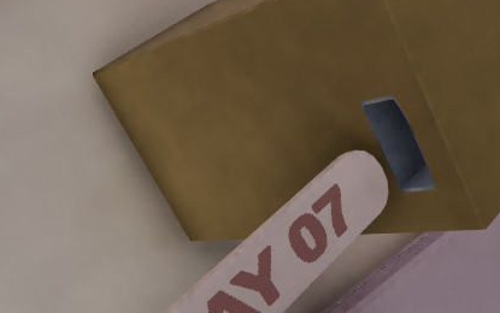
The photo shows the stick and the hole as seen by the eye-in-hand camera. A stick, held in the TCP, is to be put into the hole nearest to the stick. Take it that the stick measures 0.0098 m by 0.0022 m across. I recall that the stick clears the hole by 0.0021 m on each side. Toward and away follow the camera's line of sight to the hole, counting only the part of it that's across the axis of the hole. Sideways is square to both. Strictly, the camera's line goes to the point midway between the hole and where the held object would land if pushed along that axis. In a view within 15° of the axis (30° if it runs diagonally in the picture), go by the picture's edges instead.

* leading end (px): [377, 167]
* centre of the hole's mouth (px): [399, 145]
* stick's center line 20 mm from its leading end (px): [293, 248]
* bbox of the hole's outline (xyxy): [362, 98, 436, 189]
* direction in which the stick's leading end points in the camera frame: [0.62, -0.55, 0.56]
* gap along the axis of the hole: 2.6 mm
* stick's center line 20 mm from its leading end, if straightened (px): [292, 248]
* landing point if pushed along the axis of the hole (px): [386, 158]
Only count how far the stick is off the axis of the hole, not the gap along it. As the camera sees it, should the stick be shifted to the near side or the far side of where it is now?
the near side
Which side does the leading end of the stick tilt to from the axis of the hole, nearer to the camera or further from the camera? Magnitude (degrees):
0°
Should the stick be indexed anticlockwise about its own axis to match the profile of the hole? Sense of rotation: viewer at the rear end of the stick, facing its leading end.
no
